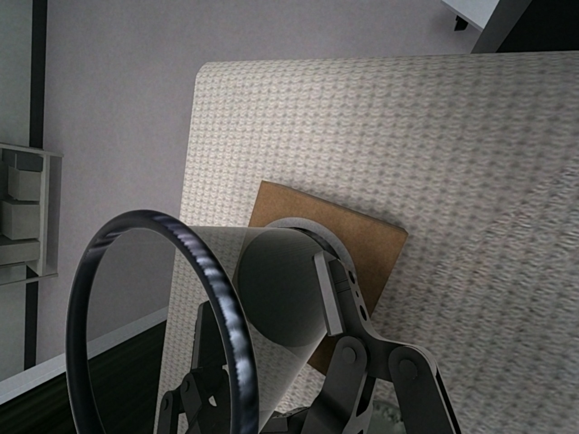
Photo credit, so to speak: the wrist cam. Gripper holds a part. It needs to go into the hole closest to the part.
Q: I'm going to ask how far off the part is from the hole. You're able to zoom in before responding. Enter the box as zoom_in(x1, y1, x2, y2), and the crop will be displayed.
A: zoom_in(110, 84, 460, 434)
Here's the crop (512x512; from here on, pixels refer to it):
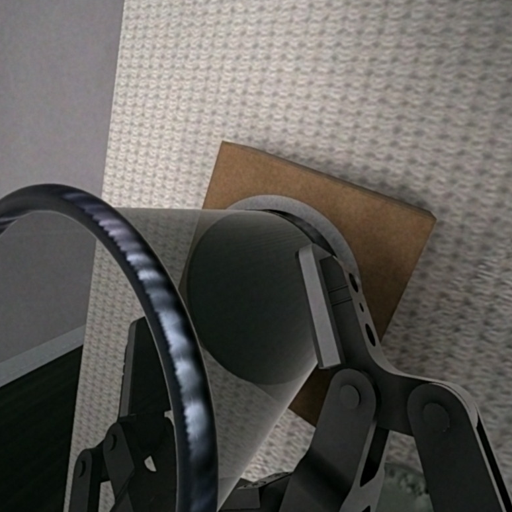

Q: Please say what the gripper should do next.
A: Swing the part's back end 3° right and 5° down in the image, pivoting on its leading end. Move the part 3 mm left and 3 mm down in the image. Then push it straight in.
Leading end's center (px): [255, 292]
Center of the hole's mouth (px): [269, 283]
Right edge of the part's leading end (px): [339, 308]
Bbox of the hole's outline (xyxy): [208, 209, 345, 357]
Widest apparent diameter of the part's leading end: 175 px
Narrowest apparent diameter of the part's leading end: 144 px
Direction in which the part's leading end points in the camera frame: [0.46, 0.05, 0.89]
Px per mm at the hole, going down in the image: 1.8
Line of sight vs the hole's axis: 30°
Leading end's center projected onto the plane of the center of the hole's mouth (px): [274, 278]
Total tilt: 6°
